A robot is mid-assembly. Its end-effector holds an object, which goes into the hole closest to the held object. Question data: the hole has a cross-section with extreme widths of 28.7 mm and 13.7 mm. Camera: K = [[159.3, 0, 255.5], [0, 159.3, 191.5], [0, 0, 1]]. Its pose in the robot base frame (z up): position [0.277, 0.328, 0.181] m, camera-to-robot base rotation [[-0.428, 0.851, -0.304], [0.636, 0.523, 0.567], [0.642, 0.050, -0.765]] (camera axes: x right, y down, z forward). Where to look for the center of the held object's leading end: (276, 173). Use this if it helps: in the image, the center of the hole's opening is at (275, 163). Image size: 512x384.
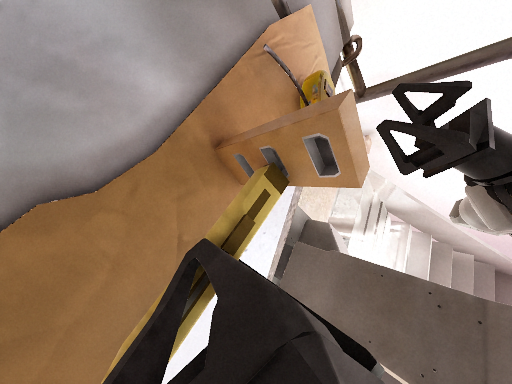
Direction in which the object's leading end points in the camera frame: [0.54, -0.72, 0.43]
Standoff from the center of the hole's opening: 1 mm
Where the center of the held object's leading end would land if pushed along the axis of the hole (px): (277, 172)
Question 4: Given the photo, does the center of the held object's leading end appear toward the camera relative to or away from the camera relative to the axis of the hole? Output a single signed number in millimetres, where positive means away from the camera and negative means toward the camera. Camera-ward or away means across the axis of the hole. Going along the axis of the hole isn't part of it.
8
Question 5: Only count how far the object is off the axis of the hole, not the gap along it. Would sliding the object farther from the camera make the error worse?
Yes
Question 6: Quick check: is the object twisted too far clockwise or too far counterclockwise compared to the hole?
counterclockwise
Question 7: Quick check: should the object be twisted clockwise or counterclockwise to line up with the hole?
clockwise
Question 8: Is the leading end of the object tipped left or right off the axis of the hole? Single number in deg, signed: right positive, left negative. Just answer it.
-1.0
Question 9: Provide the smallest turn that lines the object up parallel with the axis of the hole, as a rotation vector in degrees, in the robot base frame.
[0, 1, -1]
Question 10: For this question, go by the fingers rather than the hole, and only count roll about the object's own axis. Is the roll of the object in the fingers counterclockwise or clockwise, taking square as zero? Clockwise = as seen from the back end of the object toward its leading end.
Counterclockwise
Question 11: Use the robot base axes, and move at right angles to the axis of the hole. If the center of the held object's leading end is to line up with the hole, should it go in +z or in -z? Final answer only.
+z
